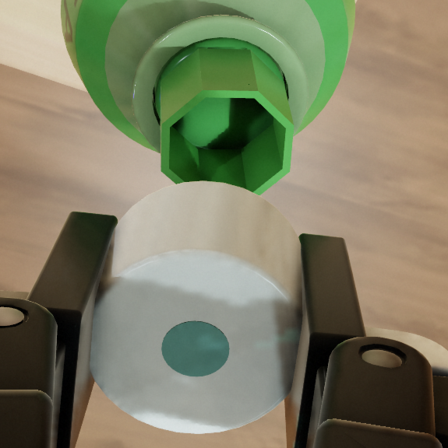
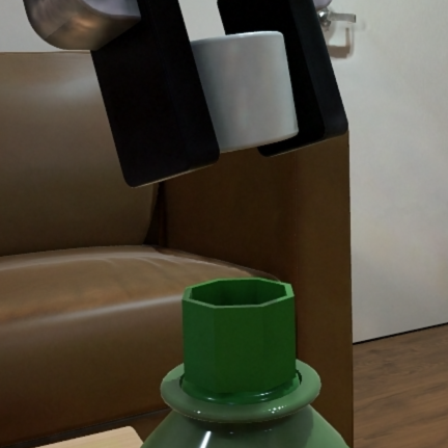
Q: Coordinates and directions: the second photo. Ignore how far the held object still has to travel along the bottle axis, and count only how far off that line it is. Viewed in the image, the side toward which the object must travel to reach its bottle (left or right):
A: Right
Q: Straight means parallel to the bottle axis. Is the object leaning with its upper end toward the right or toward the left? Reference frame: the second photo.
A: Its upper end is leaning toward the left.
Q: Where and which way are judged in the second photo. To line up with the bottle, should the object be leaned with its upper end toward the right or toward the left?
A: Its upper end should be leaned toward the right.
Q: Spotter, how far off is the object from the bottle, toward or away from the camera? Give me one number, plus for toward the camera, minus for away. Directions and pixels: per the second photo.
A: +5.4 mm
